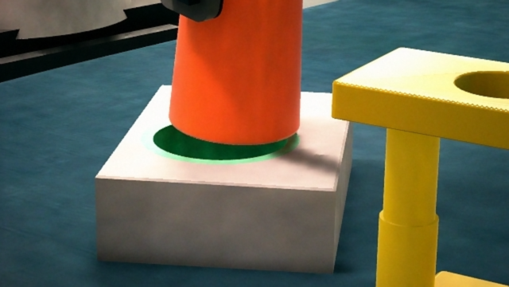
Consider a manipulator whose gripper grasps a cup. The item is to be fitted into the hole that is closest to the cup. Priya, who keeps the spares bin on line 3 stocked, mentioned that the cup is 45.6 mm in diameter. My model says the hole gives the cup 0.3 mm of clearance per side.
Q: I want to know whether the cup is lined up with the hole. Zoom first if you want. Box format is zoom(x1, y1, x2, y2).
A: zoom(110, 0, 390, 280)
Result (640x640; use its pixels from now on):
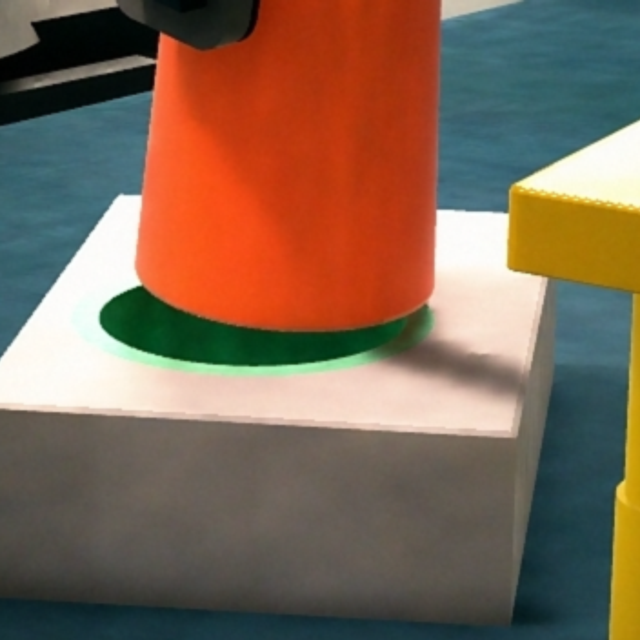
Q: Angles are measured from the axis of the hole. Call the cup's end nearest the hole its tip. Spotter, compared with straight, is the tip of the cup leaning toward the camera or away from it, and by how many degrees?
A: Away from the camera, 3.8°
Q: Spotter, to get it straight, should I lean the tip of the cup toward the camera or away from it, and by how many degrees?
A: Toward the camera, 3.8°
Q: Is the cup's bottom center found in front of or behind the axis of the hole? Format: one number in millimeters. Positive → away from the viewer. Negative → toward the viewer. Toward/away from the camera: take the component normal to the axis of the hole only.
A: 5.9
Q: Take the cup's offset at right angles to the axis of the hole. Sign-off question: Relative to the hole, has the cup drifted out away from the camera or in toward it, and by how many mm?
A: Out away from the camera, 5.9 mm
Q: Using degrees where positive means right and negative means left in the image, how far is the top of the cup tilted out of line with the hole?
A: 3.2°
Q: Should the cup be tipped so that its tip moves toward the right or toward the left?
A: Its tip should move toward the right.
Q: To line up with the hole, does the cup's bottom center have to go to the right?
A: No
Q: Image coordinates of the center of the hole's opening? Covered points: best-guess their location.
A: (253, 316)
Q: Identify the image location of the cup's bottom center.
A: (284, 275)
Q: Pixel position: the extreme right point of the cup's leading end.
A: (434, 284)
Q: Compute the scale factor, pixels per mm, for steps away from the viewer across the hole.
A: 2.1
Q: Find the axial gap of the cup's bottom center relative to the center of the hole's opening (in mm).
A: 4.6 mm
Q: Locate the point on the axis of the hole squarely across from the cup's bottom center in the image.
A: (253, 287)
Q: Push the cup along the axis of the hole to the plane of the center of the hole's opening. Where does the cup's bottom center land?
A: (284, 304)
